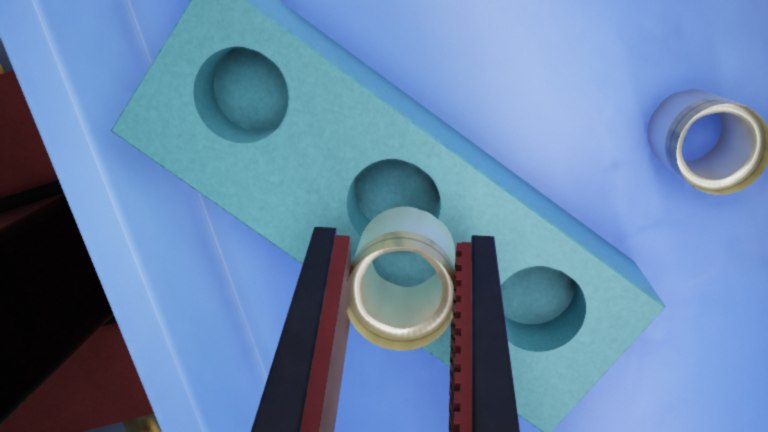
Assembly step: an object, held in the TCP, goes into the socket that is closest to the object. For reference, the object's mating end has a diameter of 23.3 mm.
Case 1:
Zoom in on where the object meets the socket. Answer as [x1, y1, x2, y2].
[300, 140, 560, 400]
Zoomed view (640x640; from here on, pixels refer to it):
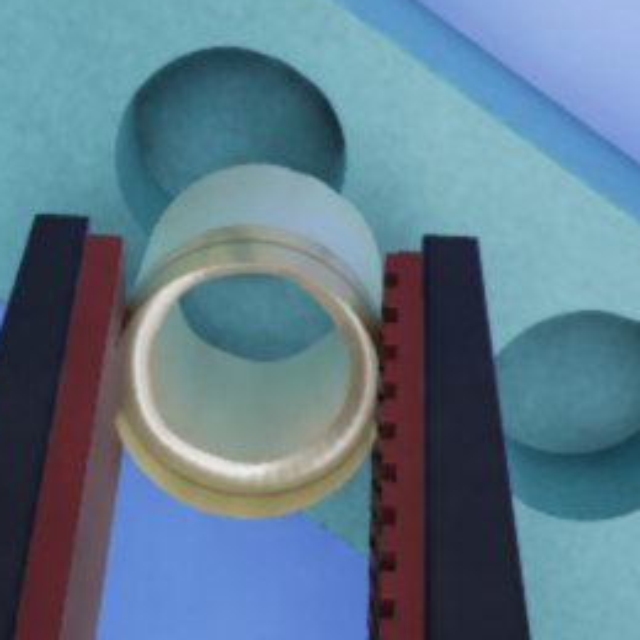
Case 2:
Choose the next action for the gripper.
Shift the object 5.5 mm left and 7.8 mm towards the camera. Then slide it straight in.
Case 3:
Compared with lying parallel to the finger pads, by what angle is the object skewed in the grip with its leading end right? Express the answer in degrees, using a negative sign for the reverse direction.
0
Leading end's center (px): (262, 276)
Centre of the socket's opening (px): (230, 160)
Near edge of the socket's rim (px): (251, 48)
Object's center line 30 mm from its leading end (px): (245, 393)
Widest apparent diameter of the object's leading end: 237 px
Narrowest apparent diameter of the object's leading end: 221 px
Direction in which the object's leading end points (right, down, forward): [0.07, -0.28, 0.96]
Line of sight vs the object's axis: 19 deg
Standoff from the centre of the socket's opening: 11.4 mm
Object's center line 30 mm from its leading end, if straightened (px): (245, 389)
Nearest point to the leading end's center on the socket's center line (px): (222, 190)
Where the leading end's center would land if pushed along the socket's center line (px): (267, 241)
